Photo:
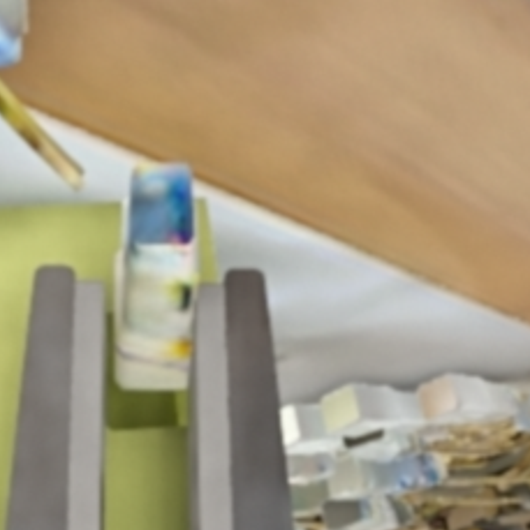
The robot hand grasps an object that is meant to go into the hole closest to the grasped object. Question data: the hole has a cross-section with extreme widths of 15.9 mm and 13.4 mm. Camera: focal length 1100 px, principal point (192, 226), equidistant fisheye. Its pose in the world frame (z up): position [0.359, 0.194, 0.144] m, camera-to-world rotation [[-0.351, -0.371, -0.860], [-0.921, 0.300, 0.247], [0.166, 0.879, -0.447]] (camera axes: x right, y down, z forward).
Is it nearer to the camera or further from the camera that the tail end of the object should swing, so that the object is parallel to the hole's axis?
nearer
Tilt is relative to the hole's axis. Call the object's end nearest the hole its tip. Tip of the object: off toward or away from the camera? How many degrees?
Toward, 4°
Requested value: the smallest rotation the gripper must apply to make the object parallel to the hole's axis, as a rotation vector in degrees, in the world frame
[-3, -5, -3]
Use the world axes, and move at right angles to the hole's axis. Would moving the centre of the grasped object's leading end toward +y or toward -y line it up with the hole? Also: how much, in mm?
0.1 mm -y
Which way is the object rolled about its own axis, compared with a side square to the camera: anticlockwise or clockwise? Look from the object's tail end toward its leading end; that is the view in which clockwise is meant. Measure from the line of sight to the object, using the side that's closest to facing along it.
anticlockwise
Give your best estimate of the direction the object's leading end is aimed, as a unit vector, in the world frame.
[-0.90, 0.43, 0.10]
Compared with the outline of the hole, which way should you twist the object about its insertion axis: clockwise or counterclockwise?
Twist it counterclockwise.
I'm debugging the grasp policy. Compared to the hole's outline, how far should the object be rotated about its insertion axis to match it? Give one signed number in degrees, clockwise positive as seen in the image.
-6°
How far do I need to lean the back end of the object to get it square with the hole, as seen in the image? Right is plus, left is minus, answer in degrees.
5°
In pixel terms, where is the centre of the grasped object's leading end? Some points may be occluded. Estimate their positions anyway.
(152, 348)
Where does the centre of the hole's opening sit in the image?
(147, 368)
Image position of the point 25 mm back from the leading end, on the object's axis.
(160, 234)
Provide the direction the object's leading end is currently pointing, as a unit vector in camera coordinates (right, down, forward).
[-0.06, 0.55, 0.83]
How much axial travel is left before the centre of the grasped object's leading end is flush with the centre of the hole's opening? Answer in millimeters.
6.8 mm
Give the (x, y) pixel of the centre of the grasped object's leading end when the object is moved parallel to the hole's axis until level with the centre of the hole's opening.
(146, 368)
